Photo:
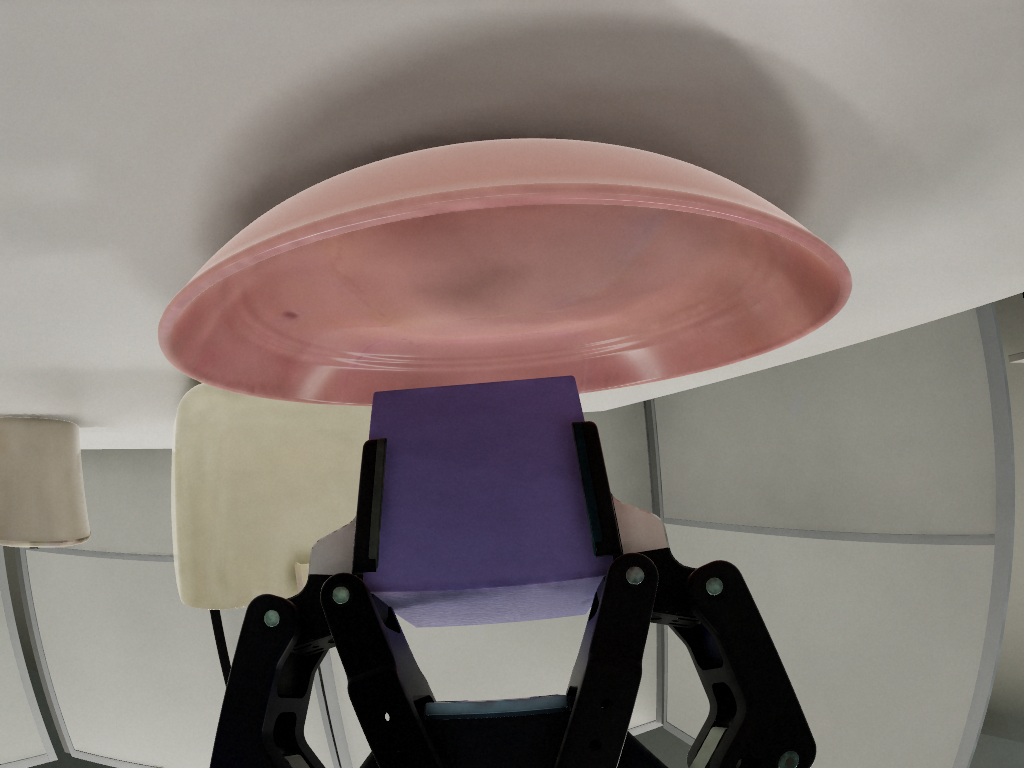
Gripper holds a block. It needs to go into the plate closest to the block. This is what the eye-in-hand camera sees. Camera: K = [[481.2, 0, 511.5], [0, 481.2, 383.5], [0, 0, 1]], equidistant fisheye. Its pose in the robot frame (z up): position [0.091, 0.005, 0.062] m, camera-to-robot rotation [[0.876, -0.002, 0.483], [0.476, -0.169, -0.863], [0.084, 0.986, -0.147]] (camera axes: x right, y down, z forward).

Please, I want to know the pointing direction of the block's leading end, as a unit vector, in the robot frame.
[0.22, -0.43, -0.88]
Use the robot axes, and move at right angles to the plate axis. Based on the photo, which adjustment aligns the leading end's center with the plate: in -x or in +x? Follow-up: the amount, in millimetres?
+x, 1 mm
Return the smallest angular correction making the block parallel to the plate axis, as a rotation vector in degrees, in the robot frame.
[26, 13, 0]
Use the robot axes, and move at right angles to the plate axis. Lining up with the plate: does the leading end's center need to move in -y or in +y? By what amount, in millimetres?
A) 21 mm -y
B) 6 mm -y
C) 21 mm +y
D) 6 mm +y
C
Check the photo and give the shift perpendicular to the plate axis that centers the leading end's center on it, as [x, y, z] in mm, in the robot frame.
[1.4, 20.9, 0.0]
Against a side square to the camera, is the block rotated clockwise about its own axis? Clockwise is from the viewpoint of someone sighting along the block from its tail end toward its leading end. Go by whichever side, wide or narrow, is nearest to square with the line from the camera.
no
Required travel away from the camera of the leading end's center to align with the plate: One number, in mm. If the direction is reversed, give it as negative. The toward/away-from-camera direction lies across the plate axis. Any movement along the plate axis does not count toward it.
-18
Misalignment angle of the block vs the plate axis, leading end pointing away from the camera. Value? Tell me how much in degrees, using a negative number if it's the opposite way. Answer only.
+29
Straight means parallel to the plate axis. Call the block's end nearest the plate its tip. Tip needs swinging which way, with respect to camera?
Toward the camera.
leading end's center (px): (480, 433)
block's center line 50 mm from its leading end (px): (490, 576)
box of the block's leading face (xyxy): [372, 372, 575, 477]
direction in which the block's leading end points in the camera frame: [-0.08, -0.79, 0.60]
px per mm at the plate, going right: 3.2
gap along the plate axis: 20 mm
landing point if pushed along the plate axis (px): (476, 377)
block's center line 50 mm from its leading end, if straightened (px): (493, 576)
